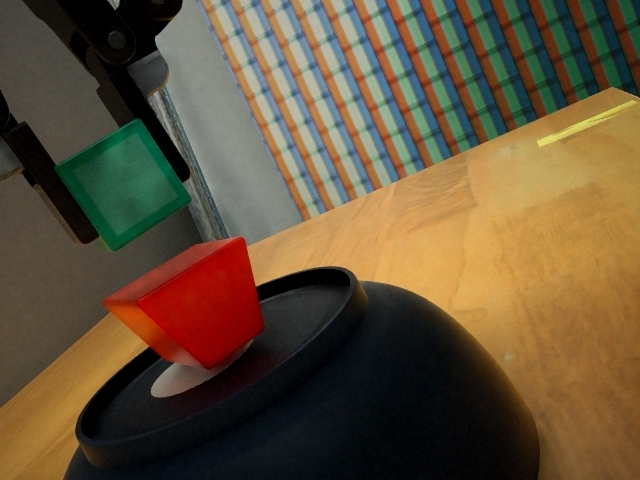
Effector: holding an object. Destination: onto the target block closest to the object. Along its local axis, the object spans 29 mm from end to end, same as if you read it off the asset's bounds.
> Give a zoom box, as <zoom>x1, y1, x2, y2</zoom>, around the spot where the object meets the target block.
<zoom>10, 80, 310, 380</zoom>
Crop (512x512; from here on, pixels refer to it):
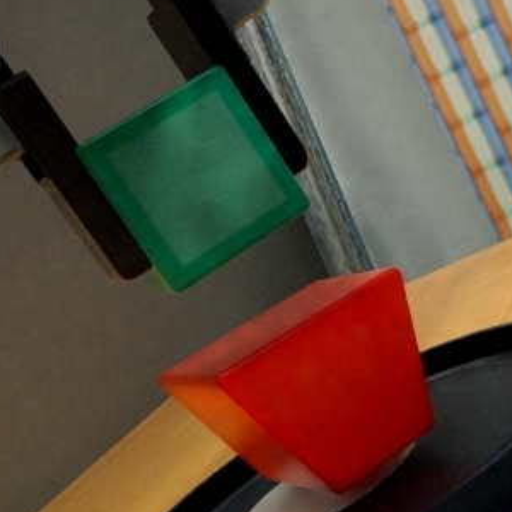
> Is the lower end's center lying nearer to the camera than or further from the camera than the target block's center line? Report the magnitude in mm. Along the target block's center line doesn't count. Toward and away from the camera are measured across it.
Can't tell exactly from this view: probably between 12 mm nearer and 1 mm nearer. A closer look or another angle would help.
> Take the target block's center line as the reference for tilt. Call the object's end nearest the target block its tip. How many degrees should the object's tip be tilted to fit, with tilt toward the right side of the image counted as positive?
-5°
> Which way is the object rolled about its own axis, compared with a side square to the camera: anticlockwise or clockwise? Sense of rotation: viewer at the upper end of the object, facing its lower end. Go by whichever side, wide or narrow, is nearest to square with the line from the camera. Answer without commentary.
anticlockwise
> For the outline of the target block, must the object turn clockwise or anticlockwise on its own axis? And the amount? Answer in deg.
anticlockwise, 9 deg
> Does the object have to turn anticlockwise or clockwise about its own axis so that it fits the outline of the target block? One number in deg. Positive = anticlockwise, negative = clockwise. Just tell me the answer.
9
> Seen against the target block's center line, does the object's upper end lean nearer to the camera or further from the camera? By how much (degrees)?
nearer, 1 deg
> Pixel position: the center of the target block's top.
(273, 321)
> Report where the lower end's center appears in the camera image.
(232, 251)
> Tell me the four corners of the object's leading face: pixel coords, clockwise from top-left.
(155, 293), (279, 212), (315, 205), (177, 296)
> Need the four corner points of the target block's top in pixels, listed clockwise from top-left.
(153, 377), (318, 278), (399, 263), (214, 377)
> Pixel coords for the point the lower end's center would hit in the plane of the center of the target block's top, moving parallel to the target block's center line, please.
(274, 324)
